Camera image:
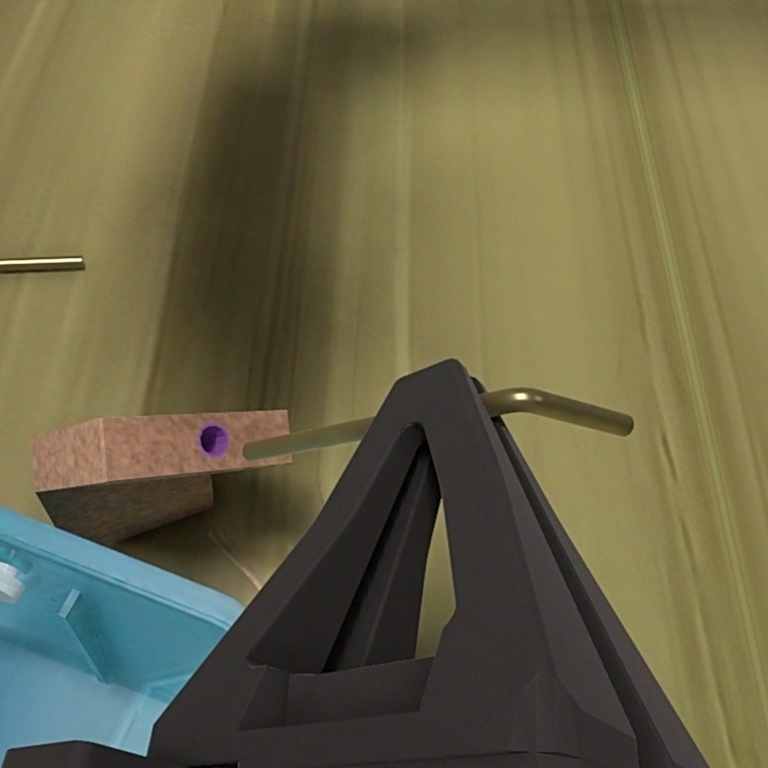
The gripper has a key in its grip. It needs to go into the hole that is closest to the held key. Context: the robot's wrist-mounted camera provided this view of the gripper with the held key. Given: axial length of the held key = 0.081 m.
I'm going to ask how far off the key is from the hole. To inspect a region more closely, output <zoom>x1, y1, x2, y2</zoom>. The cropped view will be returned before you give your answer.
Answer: <zoom>150, 340, 370, 560</zoom>
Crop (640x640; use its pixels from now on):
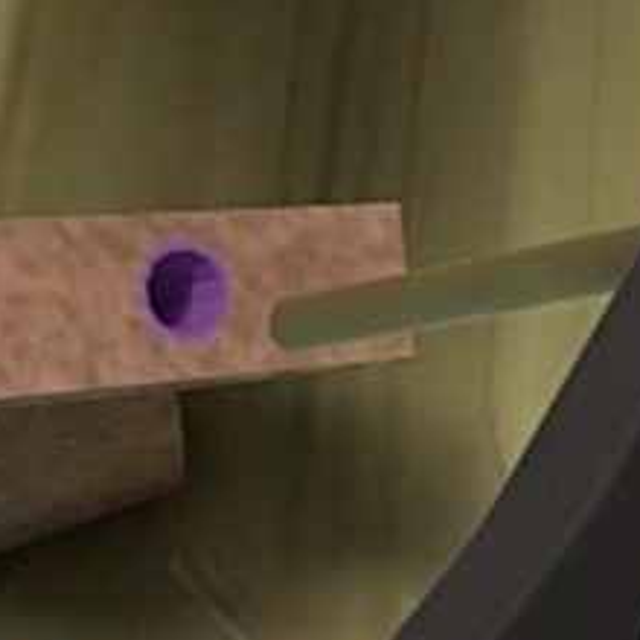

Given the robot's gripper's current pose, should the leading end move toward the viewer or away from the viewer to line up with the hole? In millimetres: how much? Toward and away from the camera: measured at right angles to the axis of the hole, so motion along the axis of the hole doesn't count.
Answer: 0 mm

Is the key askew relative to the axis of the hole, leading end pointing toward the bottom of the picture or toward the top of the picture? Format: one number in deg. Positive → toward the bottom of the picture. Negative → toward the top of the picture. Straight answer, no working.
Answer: 1

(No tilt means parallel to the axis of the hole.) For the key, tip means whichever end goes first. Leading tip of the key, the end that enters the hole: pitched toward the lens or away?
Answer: Toward the lens

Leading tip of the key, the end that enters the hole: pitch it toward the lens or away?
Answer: Away
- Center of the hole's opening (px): [185, 291]
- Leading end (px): [290, 325]
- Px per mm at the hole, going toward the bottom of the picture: 12.1
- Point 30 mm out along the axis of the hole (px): [398, 250]
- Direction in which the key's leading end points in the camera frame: [-0.78, 0.18, 0.60]
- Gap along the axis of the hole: 14 mm
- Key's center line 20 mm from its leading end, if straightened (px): [443, 300]
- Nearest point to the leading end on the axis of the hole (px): [277, 273]
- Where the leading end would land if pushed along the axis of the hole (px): [197, 340]
